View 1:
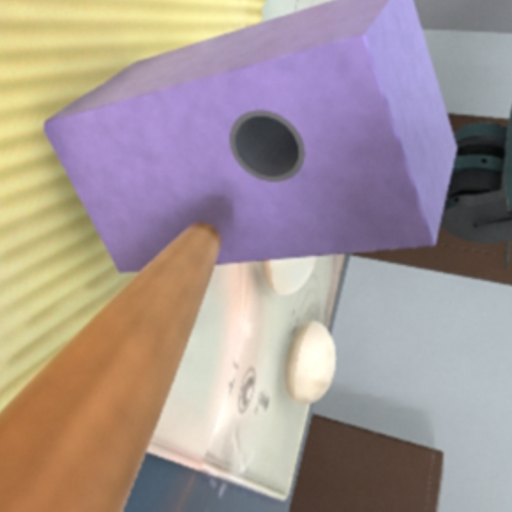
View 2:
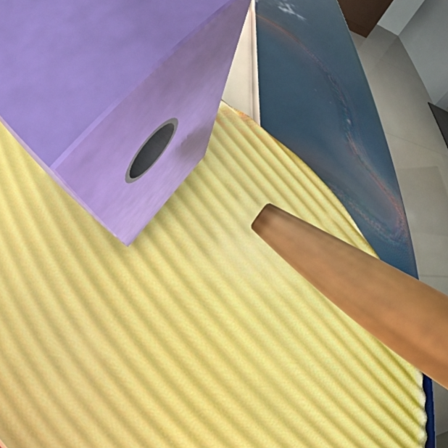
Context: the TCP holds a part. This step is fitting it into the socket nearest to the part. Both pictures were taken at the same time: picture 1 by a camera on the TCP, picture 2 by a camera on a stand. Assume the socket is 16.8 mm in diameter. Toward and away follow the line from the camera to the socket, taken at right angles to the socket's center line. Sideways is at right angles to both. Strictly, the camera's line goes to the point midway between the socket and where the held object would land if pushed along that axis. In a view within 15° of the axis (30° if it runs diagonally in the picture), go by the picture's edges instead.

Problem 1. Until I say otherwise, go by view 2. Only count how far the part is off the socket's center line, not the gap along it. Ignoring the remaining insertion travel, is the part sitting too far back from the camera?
Yes.

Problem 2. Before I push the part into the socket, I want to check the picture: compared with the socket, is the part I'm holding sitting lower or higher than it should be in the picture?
higher

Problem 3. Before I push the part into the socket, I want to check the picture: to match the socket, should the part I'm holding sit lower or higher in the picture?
lower

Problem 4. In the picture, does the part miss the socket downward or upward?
It misses upward in the picture.

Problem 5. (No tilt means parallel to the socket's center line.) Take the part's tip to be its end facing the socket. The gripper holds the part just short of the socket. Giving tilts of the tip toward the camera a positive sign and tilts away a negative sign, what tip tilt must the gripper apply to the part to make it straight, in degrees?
+7.5°
